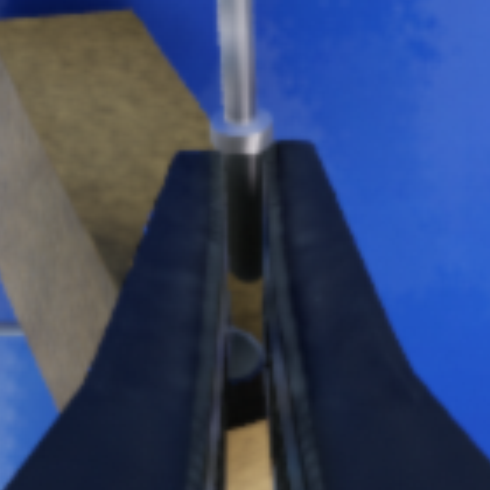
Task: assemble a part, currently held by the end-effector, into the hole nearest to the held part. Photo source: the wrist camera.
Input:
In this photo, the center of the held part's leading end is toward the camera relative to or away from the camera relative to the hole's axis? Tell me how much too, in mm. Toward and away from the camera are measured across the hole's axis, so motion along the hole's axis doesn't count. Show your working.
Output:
Leading end at [249, 276], hole at [226, 353]
Gap along the axis ≈ 10.1 mm
Pushed straight in, it lands at [232, 335]
Its miss has a component of 19.2 px away from the camera
Scale that way ≈ 6.67 px/mm
Offset = 19.2 / 6.67 = 2.9 mm
Answer: 2.9 mm away
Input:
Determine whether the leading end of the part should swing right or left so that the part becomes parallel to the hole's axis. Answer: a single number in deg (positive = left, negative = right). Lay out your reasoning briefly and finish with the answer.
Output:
Leading end at [249, 276]
30 mm back along its center line: [236, 21]
If it were straight, that would be at [313, 47]
The difference has a component of 83.1 px left
At about 11.12 px/mm, that's 83.1 / 11.12 = 7.5 mm
Its back end leans asin(7.5 / 30) = 14° that way, so its leading end points right
Answer: 14
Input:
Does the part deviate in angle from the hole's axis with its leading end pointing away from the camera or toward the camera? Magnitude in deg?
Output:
5° toward
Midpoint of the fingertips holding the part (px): [244, 178]
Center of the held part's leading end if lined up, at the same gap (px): [244, 294]
